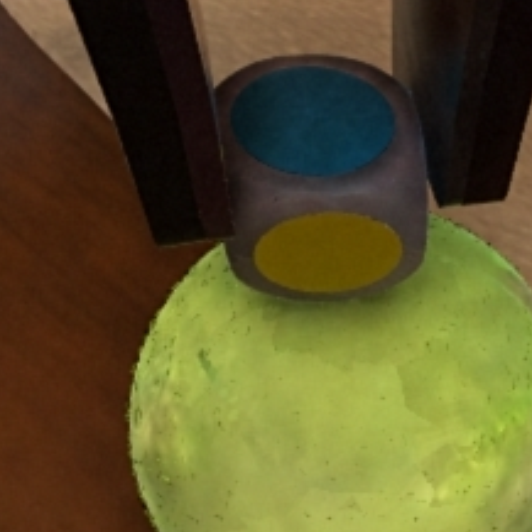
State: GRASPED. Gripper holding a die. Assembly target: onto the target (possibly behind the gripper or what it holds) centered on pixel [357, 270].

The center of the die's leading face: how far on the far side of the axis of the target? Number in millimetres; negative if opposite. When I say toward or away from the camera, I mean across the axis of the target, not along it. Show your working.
Bottom at (323, 235), target at (357, 270)
Gap along the axis ≈ 3.1 mm
Pushed straight on, it lands at (324, 253)
Its miss has a component of 16.9 px further from the camera
Scale that way ≈ 6.24 px/mm
Offset = 16.9 / 6.24 = 2.7 mm
=> 2.7

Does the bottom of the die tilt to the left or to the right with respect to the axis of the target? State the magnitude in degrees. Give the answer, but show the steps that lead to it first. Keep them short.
Bottom at (323, 235)
10 mm back along its center line: (322, 179)
If it were straight, that would be at (320, 170)
The difference has a component of 1.4 px to the right
At about 9.55 px/mm, that's 1.4 / 9.55 = 0.1 mm
Its back end leans asin(0.1 / 10) = 1° that way, so its bottom points to the left
=> Left, 1°

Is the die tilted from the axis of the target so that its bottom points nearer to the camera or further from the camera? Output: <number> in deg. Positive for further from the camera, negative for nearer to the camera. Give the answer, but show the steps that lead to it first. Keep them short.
Bottom at (323, 235)
10 mm back along its center line: (322, 179)
If it were straight, that would be at (320, 170)
The difference has a component of 8.5 px nearer to the camera
At about 6.38 px/mm, that's 8.5 / 6.38 = 1.3 mm
Its back end leans asin(1.3 / 10) = 7° that way, so its bottom points further from the camera
=> 7

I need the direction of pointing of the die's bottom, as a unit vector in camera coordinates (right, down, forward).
[-0.10, 0.49, 0.86]
